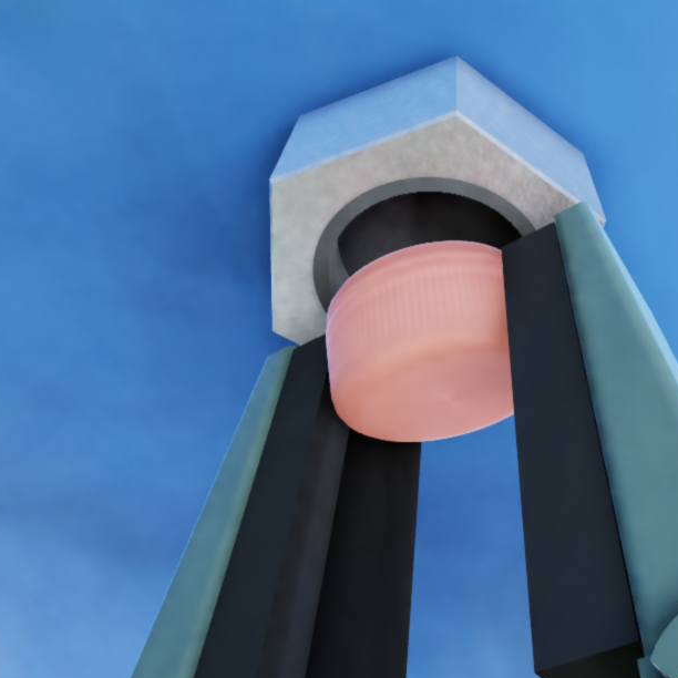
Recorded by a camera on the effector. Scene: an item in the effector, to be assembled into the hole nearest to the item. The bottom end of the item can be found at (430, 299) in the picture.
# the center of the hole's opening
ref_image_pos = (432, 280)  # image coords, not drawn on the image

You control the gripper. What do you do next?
Tilt the item's rear end 12.4 degrees left and 17.1 degrees toward the camera, pivoting on its leading end. Move the item 2 mm away from the camera. Then slide it straight in.
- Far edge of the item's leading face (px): (421, 351)
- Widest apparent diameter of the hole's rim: 205 px
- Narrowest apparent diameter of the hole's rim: 162 px
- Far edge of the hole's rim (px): (428, 354)
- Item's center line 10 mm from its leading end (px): (443, 364)
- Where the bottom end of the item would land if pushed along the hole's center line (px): (431, 268)
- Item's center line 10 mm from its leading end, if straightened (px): (427, 350)
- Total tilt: 21.0 degrees
